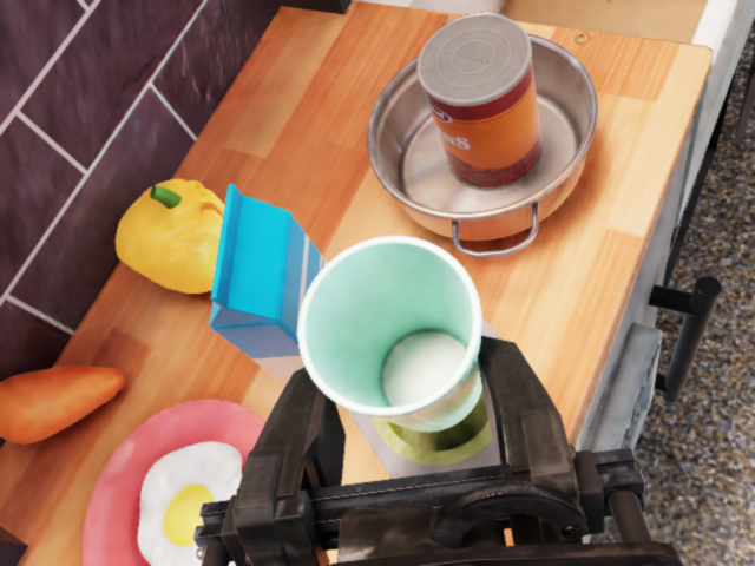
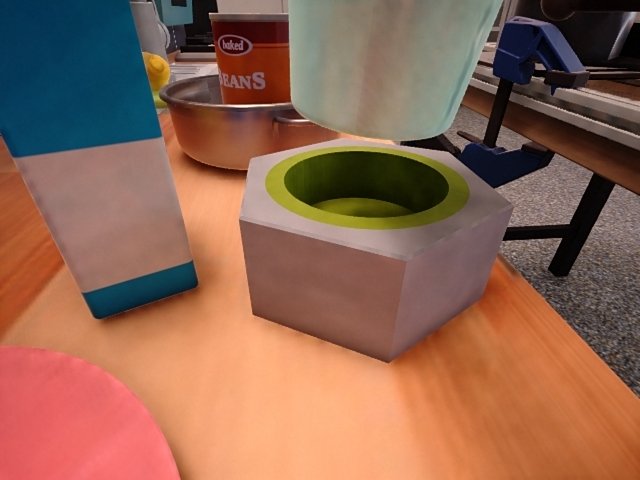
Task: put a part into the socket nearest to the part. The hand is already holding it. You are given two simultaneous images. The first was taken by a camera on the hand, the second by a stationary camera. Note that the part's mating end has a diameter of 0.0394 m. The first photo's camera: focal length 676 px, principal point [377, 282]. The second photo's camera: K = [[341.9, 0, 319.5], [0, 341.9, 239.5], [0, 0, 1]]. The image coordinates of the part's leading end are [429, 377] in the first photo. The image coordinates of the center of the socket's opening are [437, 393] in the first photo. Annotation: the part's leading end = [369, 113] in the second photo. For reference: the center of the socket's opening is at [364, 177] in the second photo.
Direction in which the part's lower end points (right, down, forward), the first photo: [0.23, 0.34, 0.91]
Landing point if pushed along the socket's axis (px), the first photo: [438, 391]
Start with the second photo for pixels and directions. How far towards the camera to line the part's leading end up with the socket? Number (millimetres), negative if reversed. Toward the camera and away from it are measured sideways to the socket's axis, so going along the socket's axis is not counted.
0.8
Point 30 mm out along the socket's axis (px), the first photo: [418, 366]
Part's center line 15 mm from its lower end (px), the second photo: [382, 41]
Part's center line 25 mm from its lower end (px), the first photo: [415, 360]
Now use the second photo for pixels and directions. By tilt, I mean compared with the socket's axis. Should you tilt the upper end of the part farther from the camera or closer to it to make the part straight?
farther
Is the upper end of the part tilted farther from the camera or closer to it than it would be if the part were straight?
closer
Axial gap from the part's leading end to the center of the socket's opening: 15.8 mm
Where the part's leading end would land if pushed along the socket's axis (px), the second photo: [364, 176]
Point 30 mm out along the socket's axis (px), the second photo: [375, 45]
